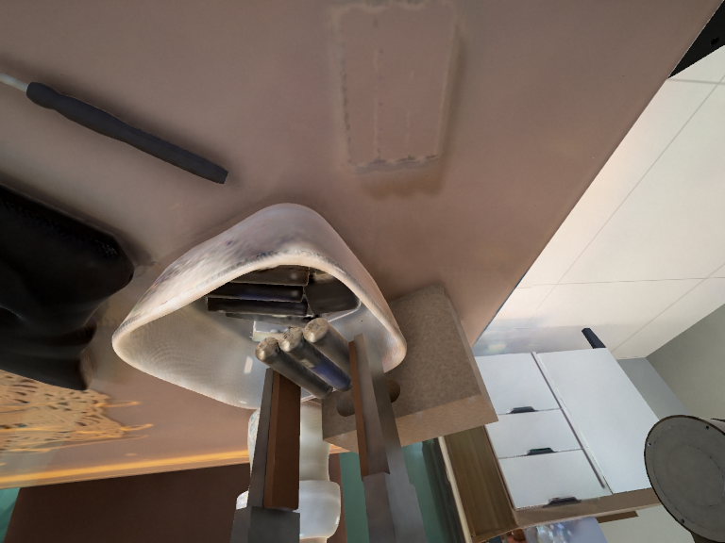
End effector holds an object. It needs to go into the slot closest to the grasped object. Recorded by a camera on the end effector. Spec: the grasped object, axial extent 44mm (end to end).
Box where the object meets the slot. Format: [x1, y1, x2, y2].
[260, 290, 430, 460]
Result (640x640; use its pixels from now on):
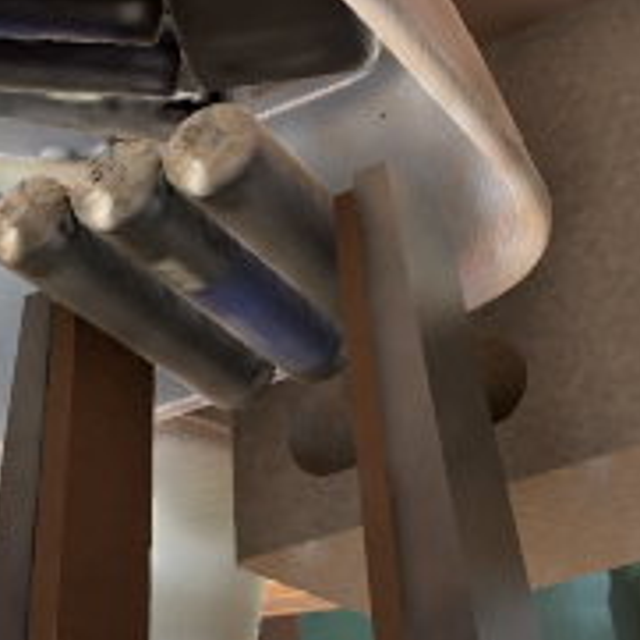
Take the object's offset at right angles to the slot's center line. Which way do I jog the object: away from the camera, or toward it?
toward
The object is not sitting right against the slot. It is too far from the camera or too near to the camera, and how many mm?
Too far from the camera, by 6.0 mm.
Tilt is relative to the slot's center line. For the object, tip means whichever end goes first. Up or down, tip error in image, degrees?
Down 2°
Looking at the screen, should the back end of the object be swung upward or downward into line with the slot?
downward
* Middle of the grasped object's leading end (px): (321, 347)
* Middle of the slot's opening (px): (403, 405)
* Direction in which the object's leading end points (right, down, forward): [0.43, 0.60, 0.68]
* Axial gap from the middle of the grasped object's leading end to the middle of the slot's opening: 12.9 mm
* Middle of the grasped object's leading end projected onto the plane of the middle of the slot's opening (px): (370, 380)
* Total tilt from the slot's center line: 2°
